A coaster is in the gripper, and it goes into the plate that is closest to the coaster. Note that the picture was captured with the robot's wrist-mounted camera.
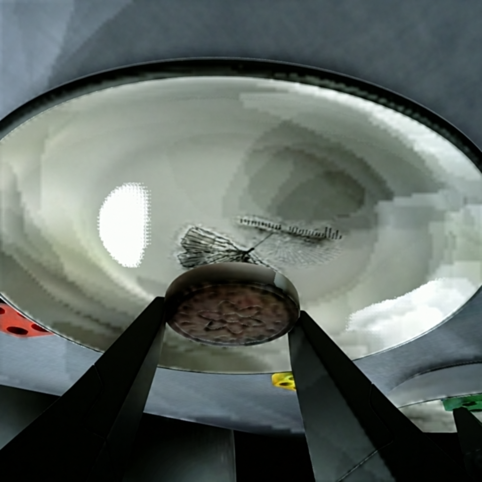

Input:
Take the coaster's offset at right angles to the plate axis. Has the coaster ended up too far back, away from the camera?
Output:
No
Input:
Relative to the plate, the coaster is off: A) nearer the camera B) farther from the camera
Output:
A
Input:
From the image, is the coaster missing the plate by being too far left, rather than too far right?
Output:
Yes
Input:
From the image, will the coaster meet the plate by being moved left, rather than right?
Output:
No
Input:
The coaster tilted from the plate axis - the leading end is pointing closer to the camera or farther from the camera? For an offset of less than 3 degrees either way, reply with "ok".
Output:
farther
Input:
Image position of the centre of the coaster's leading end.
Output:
[231, 300]
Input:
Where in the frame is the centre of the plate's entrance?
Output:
[233, 305]
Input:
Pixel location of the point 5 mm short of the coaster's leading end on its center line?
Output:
[231, 312]
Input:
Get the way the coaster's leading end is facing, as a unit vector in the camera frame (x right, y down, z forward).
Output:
[0.00, -0.73, 0.68]
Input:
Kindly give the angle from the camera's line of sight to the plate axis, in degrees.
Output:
63
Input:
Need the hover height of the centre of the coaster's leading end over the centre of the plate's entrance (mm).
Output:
3
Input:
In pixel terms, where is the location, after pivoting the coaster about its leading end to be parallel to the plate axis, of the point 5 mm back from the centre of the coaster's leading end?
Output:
[231, 312]
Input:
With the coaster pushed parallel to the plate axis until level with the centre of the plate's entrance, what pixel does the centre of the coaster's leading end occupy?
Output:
[232, 292]
